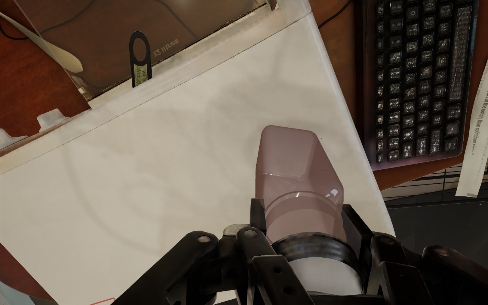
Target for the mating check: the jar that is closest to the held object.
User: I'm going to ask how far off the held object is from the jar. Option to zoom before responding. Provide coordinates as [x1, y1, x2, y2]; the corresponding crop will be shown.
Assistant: [230, 135, 400, 305]
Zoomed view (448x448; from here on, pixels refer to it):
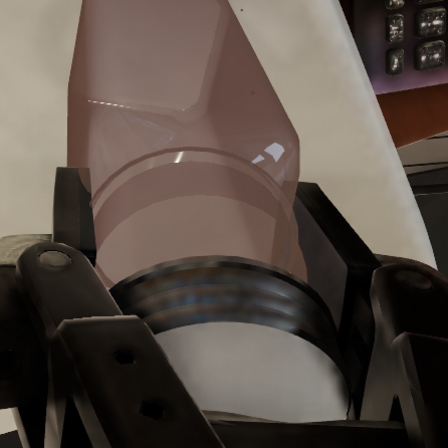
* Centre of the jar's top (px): [197, 287]
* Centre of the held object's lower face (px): [205, 346]
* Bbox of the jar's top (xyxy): [90, 196, 306, 369]
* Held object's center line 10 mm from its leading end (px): [212, 397]
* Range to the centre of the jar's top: 14.5 cm
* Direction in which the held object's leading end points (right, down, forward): [0.06, -0.51, 0.86]
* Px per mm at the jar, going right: 5.9
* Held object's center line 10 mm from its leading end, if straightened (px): [212, 392]
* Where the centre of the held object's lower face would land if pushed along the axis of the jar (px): [203, 333]
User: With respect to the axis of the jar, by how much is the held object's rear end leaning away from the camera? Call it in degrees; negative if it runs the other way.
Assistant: 8
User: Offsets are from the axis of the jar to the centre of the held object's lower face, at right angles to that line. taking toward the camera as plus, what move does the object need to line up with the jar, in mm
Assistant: +10.2 mm
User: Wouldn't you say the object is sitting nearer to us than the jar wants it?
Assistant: No
